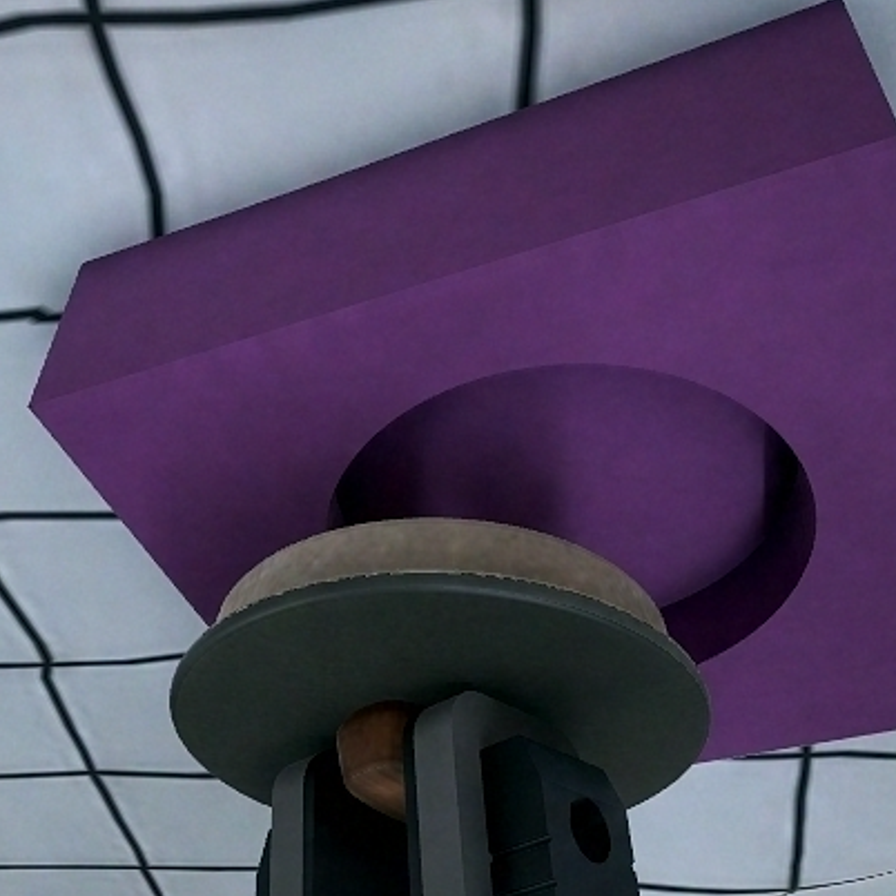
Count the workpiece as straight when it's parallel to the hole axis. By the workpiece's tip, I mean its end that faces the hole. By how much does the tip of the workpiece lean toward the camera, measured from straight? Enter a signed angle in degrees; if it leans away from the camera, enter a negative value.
6°
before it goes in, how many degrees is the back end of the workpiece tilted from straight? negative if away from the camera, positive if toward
-6°
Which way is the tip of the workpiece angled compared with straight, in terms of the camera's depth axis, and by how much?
Toward the camera, 6°
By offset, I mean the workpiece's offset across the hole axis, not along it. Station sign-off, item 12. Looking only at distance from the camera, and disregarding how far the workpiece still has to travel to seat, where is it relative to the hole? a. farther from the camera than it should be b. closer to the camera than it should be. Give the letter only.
b
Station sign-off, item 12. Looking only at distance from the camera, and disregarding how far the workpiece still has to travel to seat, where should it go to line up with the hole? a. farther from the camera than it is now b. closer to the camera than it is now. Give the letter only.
a
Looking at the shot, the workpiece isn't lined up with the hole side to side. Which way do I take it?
Right
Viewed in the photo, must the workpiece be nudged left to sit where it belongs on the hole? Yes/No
No
